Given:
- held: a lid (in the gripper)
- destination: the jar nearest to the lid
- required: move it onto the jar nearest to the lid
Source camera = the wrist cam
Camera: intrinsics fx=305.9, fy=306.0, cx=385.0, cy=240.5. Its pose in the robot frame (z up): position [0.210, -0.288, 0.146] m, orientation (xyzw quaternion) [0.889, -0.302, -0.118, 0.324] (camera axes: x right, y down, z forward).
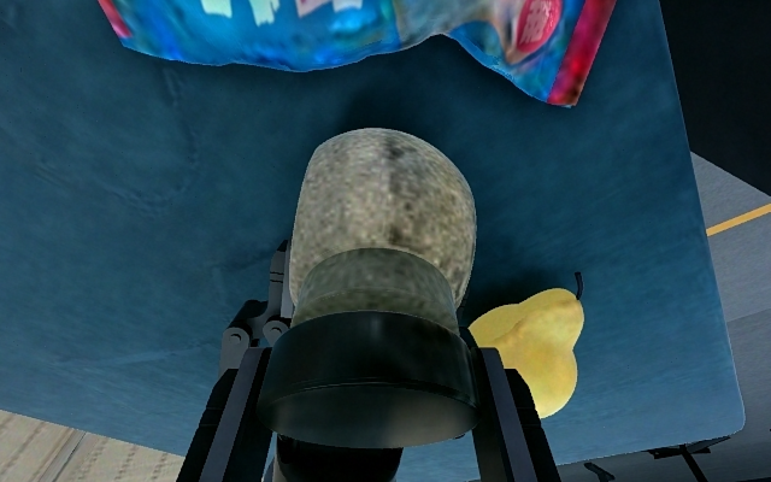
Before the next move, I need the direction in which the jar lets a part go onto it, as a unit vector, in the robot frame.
[0.00, 0.00, -1.00]

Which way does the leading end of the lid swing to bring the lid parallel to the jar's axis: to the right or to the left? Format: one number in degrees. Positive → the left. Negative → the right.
-1

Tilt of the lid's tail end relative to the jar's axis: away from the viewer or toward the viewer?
Away

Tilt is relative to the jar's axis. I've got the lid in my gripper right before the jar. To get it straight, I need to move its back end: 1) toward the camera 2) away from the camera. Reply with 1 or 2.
1

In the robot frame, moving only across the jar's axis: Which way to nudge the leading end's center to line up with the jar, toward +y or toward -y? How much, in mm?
+y, 0.8 mm

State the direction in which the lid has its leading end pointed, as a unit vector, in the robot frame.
[0.04, 0.07, -1.00]

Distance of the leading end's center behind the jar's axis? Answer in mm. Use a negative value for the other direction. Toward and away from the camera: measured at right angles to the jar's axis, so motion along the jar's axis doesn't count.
1.6

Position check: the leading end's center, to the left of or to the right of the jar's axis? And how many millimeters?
Left, 0.6 mm

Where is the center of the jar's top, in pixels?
(374, 344)

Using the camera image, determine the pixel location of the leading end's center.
(371, 361)

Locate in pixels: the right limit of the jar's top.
(459, 347)

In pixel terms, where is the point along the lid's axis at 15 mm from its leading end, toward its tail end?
(370, 413)

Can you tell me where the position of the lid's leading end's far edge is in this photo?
(370, 394)

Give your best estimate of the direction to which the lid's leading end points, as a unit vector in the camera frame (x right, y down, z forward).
[0.00, -0.71, 0.71]

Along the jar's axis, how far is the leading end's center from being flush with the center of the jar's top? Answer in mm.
4.9 mm
